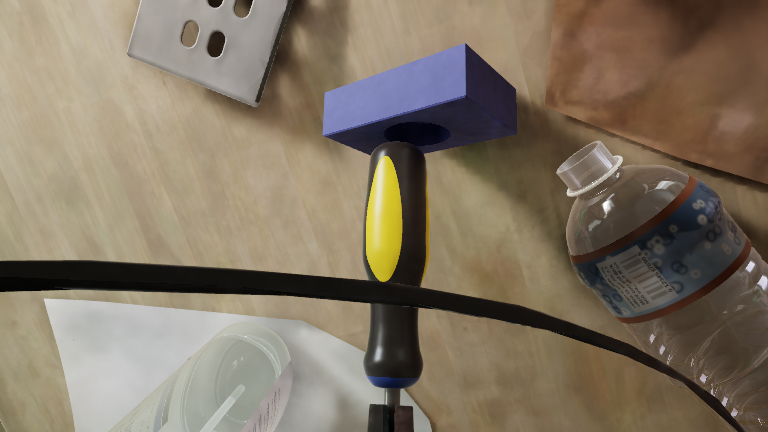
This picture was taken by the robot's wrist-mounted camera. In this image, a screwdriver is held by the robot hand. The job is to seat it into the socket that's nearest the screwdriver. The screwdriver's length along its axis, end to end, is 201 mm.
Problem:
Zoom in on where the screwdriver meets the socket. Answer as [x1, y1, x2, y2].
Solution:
[290, 90, 500, 300]
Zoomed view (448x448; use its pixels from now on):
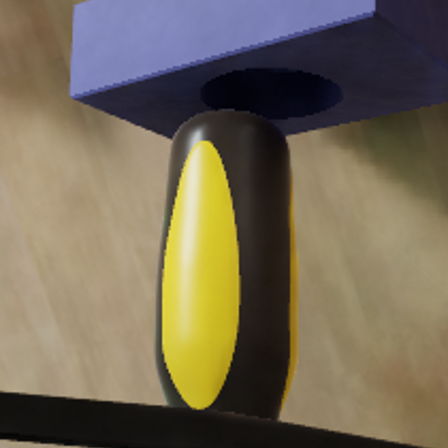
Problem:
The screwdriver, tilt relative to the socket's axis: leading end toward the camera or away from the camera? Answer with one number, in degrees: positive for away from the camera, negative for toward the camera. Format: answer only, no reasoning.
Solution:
4
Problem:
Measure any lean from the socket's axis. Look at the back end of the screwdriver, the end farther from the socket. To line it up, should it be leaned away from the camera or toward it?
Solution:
Away
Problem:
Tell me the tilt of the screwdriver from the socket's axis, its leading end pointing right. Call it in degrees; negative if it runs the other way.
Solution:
0
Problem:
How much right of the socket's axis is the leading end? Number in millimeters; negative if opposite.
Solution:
-8.0
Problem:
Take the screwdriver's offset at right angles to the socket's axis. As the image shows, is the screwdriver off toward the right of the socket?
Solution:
No
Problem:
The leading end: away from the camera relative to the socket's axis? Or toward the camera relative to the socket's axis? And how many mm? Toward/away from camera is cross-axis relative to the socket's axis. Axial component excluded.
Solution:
1.7 mm away
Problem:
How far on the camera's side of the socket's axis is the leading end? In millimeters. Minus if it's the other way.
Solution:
-1.7
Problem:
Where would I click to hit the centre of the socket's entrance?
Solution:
(270, 95)
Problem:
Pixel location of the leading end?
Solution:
(230, 120)
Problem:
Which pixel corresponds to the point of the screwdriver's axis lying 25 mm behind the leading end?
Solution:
(227, 238)
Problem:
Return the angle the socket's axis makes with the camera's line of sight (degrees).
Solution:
69
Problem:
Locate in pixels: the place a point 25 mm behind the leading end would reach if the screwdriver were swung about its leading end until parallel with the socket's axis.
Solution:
(227, 240)
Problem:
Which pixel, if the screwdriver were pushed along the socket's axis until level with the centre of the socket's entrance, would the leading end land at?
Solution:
(230, 98)
